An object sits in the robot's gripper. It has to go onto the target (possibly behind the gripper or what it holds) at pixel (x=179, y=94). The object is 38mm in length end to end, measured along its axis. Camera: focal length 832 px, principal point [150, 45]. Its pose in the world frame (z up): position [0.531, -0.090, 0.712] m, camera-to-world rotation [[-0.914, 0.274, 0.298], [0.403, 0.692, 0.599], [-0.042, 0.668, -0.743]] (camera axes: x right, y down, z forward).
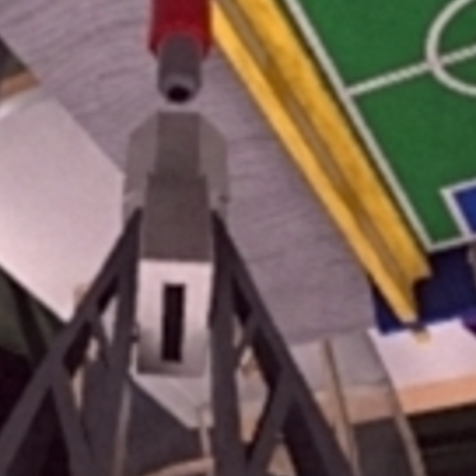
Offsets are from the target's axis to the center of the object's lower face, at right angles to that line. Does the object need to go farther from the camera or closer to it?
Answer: Farther from the camera, by 3 mm.
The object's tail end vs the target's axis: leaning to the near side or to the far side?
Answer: near side
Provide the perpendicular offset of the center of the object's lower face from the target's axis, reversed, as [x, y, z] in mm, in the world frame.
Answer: [1.2, 3.3, 0.0]
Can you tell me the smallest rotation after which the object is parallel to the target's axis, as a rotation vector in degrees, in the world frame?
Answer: [-13, 6, 0]
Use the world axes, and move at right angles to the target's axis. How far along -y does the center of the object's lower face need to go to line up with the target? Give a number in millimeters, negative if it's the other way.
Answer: -3
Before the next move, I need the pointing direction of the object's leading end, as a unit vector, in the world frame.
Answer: [0.10, 0.22, -0.97]
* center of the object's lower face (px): [176, 150]
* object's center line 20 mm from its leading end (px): [175, 229]
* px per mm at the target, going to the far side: 3.8
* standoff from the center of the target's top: 17 mm
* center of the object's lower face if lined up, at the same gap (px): [177, 163]
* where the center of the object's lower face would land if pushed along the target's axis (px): [178, 80]
